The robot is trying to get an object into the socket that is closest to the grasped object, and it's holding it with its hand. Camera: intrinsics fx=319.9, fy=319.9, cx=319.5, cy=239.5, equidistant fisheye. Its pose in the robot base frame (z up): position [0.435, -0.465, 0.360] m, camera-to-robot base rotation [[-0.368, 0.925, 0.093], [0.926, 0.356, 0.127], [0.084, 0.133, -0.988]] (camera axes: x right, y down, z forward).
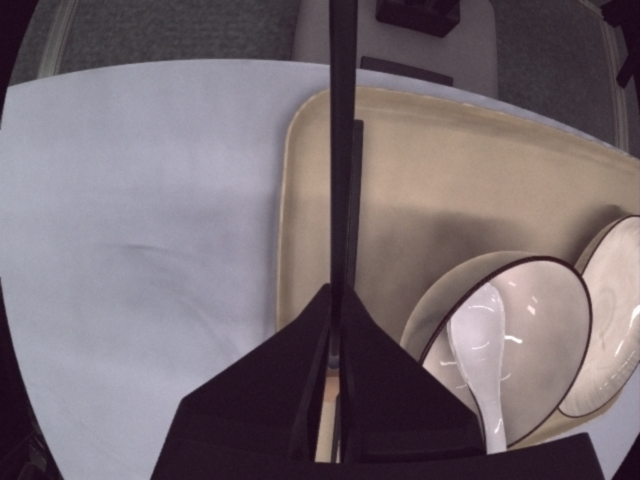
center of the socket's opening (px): (333, 363)
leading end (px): (334, 352)
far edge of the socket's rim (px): (335, 357)
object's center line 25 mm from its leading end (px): (336, 320)
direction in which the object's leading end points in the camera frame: [0.02, 0.75, 0.66]
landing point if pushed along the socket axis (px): (329, 368)
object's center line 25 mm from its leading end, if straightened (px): (344, 320)

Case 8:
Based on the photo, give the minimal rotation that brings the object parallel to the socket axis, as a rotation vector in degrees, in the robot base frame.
[-4, -1, -6]

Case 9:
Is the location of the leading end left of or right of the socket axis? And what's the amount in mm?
1.0 mm left

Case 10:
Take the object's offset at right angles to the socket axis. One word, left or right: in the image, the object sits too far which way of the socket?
left

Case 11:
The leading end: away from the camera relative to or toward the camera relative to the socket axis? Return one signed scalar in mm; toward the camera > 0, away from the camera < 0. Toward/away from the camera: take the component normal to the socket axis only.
3.2

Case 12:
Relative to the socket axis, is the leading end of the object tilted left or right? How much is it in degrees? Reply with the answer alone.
6.6° right

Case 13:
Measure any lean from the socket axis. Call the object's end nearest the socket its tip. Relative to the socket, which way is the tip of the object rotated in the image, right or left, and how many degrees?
Right, 6.6 degrees

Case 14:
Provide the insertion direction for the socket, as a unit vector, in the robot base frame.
[0.79, 0.25, -0.56]

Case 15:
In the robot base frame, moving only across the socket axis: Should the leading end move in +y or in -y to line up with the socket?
+y

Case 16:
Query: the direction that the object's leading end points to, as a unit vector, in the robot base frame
[0.75, 0.36, -0.55]
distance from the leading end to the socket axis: 3.4 mm
